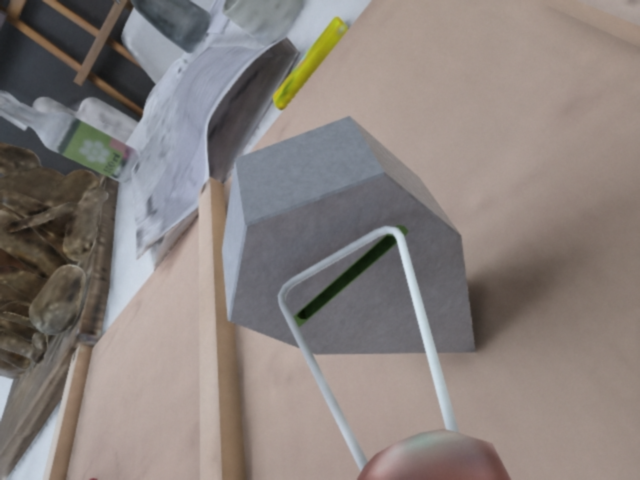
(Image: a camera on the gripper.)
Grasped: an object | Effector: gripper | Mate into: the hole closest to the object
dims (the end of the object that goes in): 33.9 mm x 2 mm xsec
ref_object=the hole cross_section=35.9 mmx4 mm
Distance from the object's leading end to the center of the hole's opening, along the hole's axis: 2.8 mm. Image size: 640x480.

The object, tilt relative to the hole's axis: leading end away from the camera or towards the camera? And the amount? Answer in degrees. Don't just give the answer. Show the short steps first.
If it were straight, the object would be seen about 45° from end-on
It's seen about 44° from end-on
Its back end leans 45 - 44 = 1° towards the camera, so its leading end points away from the camera
Final answer: Away, 1 degree
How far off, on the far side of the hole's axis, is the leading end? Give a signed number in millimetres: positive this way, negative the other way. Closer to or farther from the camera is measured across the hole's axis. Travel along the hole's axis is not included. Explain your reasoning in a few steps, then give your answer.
Leading end at [334, 254], hole at [344, 280]
Gap along the axis ≈ 2.8 mm
Pushed straight in, it lands at [331, 246]
Its miss has a component of 35.6 px towards the camera
Scale that way ≈ 2.68 px/mm
Offset = 35.6 / 2.68 = 13.3 mm
Final answer: -13.3
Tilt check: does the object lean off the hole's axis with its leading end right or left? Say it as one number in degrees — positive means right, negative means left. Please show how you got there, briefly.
Leading end at [334, 254]
30 mm back along its center line: [371, 356]
If it were straight, that would be at [371, 357]
The difference has a component of 0.0 px left
At about 5.19 px/mm, that's 0.0 / 5.19 = 0.0 mm
Its back end leans asin(0.0 / 30) = 0° that way
Final answer: 0
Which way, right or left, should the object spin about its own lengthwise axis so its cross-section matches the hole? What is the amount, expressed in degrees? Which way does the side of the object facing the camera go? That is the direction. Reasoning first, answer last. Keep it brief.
Across its leading end, its midline runs from [283, 283] to [387, 224]
Matched to the hole, that would run from [294, 290] to [377, 214]
So it's rolled about 17° right
Final answer: Left, 17 degrees
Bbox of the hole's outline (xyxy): [294, 233, 398, 320]
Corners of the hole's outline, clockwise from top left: [294, 316], [389, 233], [398, 240], [305, 320]
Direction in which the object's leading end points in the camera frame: [-0.22, -0.63, 0.74]
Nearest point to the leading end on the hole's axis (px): [347, 287]
